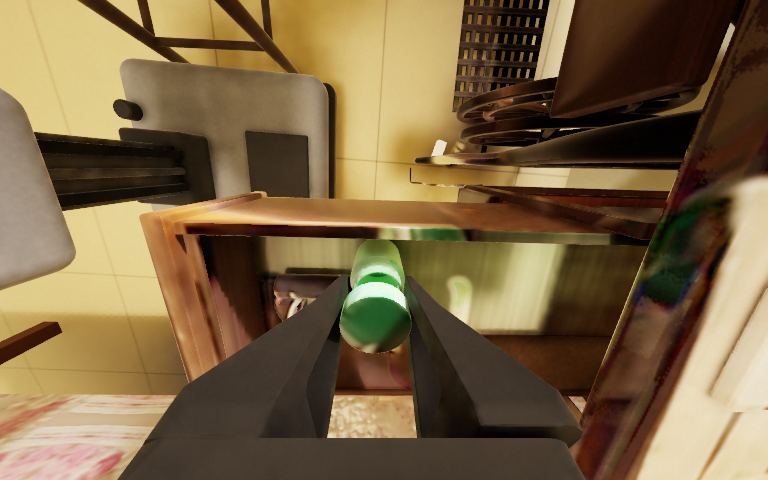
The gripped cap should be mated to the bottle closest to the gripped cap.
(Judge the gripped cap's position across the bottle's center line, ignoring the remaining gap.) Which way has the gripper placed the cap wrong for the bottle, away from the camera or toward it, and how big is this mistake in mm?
Away from the camera, 2 mm.

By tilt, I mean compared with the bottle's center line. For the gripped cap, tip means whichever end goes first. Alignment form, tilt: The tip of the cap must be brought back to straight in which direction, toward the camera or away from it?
The tip must be brought back 3° away from the camera.

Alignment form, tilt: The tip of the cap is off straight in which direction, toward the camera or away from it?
The tip is off straight by 3° toward the camera.
